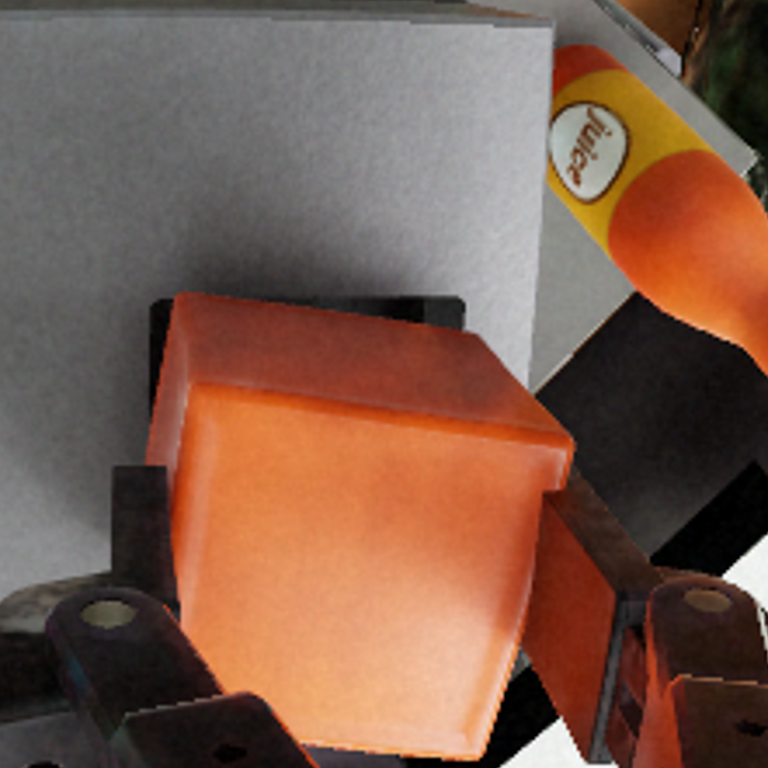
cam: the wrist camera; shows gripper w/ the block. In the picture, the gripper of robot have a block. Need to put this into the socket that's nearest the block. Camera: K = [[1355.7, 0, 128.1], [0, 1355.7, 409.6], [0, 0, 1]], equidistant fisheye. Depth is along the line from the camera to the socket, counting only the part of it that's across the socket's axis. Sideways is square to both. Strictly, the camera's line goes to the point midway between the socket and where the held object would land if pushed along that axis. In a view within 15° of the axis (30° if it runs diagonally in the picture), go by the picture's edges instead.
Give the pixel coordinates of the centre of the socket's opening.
(304, 444)
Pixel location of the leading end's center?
(301, 451)
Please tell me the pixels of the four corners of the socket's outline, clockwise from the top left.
(148, 296), (466, 296), (443, 578), (147, 583)
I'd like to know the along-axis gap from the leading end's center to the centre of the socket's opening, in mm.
2 mm
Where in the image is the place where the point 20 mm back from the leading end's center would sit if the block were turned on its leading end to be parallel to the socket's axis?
(320, 504)
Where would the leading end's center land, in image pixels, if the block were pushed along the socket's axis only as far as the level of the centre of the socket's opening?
(300, 447)
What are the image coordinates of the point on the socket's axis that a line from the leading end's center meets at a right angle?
(305, 449)
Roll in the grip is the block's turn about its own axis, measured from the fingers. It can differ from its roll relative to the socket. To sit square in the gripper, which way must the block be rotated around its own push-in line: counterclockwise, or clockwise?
It must be rotated counterclockwise, by 9 degrees.
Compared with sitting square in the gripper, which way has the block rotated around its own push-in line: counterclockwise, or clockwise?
It has rotated clockwise, by 9 degrees.
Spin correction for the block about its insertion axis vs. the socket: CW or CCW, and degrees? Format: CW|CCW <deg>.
CCW 9
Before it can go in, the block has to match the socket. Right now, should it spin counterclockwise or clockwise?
counterclockwise
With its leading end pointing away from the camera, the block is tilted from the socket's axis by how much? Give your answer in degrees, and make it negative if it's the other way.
-1
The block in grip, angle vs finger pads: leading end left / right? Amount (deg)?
0°
